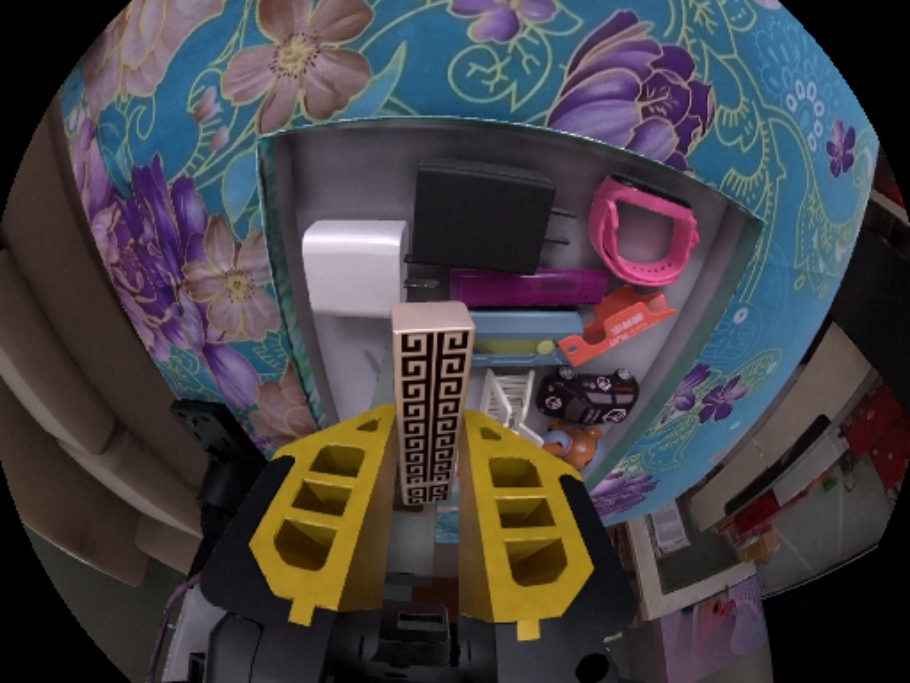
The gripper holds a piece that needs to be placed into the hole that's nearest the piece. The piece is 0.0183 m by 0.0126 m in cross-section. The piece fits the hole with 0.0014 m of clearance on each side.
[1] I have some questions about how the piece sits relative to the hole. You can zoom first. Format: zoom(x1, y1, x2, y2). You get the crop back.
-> zoom(330, 400, 510, 580)
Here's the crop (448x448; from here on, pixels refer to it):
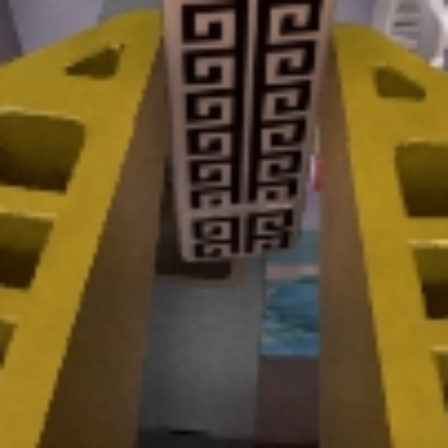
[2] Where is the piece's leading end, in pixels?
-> (234, 226)
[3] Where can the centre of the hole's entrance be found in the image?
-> (168, 231)
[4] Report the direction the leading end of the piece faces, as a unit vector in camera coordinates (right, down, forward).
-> [-0.08, 0.82, 0.57]
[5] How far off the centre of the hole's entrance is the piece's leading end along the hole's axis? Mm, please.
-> 1.6 mm
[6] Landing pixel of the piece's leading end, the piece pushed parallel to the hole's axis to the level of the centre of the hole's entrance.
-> (234, 230)
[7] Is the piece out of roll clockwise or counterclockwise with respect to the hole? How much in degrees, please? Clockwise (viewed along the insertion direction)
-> Counterclockwise, 13°
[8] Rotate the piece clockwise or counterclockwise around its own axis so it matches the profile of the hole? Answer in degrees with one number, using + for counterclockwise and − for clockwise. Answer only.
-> -13
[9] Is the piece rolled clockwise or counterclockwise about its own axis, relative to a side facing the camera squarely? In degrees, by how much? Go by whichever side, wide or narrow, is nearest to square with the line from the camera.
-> Counterclockwise, 10°
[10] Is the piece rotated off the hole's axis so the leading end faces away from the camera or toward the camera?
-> Toward
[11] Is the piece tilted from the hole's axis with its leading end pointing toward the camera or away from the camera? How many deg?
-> Toward, 5°
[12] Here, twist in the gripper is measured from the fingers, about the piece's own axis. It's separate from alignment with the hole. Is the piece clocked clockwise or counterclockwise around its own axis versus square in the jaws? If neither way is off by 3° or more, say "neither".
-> Counterclockwise
